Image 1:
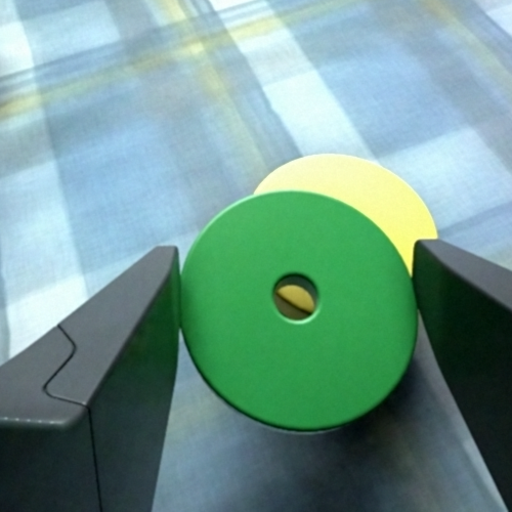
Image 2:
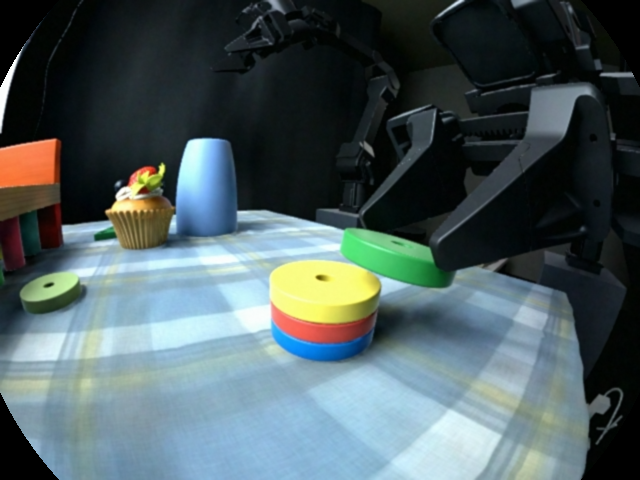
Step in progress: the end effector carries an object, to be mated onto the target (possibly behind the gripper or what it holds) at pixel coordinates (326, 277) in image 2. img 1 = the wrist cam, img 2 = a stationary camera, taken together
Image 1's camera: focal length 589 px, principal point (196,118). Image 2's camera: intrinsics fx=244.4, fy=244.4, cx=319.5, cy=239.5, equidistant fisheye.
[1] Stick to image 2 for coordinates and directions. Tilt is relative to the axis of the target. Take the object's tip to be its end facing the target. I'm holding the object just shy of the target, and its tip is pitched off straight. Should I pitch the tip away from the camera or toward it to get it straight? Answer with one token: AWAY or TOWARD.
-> AWAY
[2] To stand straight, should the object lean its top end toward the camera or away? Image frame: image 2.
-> toward
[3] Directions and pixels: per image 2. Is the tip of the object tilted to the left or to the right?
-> The tip is tilted to the left.
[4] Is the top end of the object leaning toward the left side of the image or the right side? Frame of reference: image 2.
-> Right side
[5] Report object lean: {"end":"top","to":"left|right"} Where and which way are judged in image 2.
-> {"end":"top","to":"right"}
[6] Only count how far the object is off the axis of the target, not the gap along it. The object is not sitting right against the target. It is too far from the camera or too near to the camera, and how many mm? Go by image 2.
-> Too near to the camera, by 2 mm.
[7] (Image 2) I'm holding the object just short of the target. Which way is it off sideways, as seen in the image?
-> Right.
